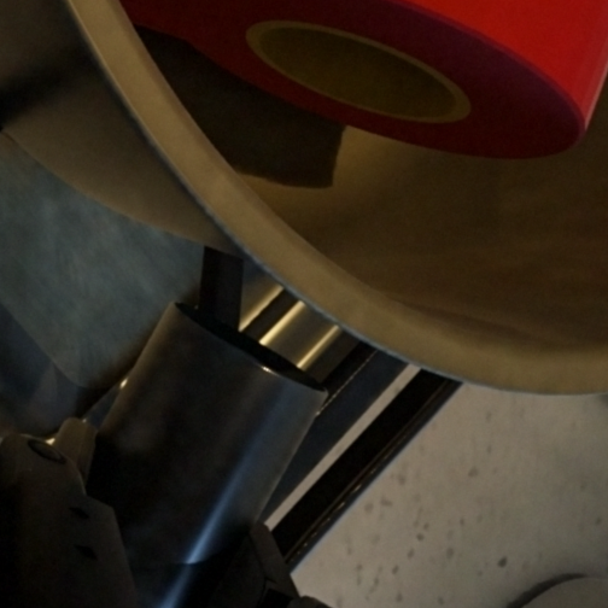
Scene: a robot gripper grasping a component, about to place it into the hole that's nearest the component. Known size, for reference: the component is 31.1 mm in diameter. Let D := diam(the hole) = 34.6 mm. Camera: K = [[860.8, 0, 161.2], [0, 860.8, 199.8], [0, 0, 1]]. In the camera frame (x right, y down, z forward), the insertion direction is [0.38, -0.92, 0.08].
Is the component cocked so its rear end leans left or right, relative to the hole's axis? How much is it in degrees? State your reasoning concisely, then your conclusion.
Leading end at [249, 345]
30 mm back along its center line: [164, 495]
If it were straight, that would be at [184, 509]
The difference has a component of 23.7 px left
At about 5.85 px/mm, that's 23.7 / 5.85 = 4.1 mm
Its rear end leans asin(4.1 / 30) = 8° that way, so its leading end points right
Final answer: 8° left
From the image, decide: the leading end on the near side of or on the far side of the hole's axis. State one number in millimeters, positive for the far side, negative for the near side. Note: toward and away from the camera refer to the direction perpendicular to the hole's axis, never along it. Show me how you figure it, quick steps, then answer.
Leading end at [249, 345], hole at [354, 75]
Gap along the axis ≈ 49.1 mm
Pushed straight in, it lands at [350, 87]
Its miss has a component of 12.9 px to the far side
Scale that way ≈ 1.63 px/mm
Offset = 12.9 / 1.63 = 7.9 mm
Final answer: +7.9
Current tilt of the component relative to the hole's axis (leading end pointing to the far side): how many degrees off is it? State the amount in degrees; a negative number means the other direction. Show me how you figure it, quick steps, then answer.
Leading end at [249, 345]
30 mm back along its center line: [164, 495]
If it were straight, that would be at [184, 509]
The difference has a component of 2.6 px to the far side
At about 1.39 px/mm, that's 2.6 / 1.39 = 1.9 mm
Its rear end leans asin(1.9 / 30) = 4° that way, so its leading end points to the near side
Final answer: -4
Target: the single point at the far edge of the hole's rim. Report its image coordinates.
[344, 99]
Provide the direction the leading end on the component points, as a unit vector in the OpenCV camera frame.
[0.49, -0.87, -0.01]
